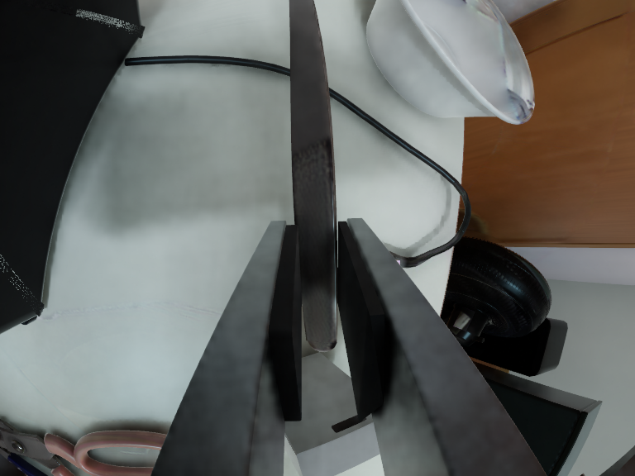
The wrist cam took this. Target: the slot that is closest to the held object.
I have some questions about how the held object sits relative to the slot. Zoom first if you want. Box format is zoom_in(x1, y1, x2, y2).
zoom_in(220, 230, 430, 440)
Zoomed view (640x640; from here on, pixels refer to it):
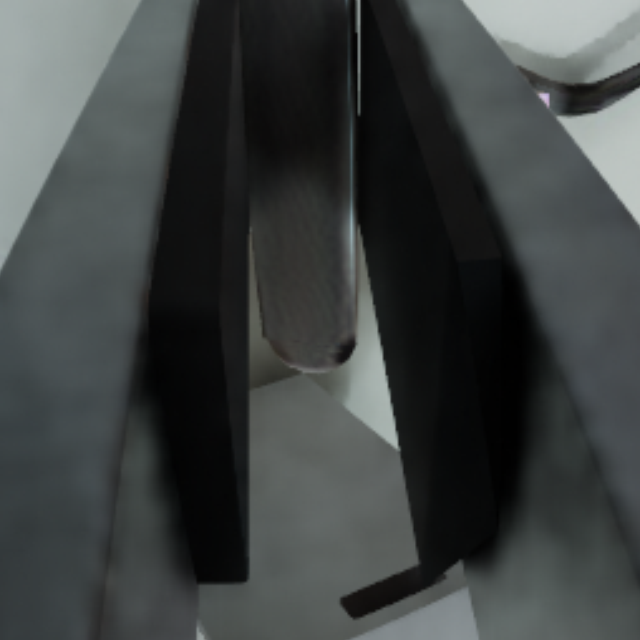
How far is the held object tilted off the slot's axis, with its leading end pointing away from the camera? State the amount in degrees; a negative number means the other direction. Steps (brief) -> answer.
If it were straight, the held object would be seen about 64° from end-on
It's seen about 55° from end-on
Its rear end leans 64 - 55 = 9° closer to the camera, so its leading end points farther from the camera
So: 9
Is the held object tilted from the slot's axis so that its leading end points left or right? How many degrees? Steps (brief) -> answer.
Leading end at [313, 372]
30 mm back along its center line: [294, 95]
If it were straight, that would be at [268, 88]
The difference has a component of 25.1 px right
At about 10.79 px/mm, that's 25.1 / 10.79 = 2.3 mm
Its rear end leans asin(2.3 / 30) = 4° that way, so its leading end points left
So: left, 4 degrees
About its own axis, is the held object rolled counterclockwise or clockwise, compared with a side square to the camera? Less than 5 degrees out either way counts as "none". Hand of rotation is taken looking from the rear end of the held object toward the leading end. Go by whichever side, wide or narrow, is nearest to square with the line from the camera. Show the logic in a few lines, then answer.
Across its leading end, its midline runs from [281, 370] to [346, 374]
Square to the camera, that would run from [280, 374] to [346, 370]
So it's rolled about 13° clockwise
So: clockwise
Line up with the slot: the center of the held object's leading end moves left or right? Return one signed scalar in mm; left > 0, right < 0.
-4.9
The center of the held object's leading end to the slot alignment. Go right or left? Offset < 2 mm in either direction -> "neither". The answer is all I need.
right
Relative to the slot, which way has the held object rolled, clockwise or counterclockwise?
clockwise
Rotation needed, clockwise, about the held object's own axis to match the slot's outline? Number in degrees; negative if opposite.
-37
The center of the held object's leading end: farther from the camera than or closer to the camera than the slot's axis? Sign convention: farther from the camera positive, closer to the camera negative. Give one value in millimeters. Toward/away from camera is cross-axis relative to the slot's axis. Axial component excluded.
3.0
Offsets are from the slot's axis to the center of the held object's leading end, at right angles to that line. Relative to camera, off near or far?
Far
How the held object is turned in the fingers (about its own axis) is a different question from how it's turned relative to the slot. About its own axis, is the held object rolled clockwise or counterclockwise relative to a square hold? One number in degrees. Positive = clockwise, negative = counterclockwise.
14
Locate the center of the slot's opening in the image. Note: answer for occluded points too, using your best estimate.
[392, 589]
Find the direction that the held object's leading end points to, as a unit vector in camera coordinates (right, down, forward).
[0.06, 0.98, 0.20]
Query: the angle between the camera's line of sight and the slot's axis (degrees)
49 degrees
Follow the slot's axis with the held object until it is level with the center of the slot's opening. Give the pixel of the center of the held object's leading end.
[347, 580]
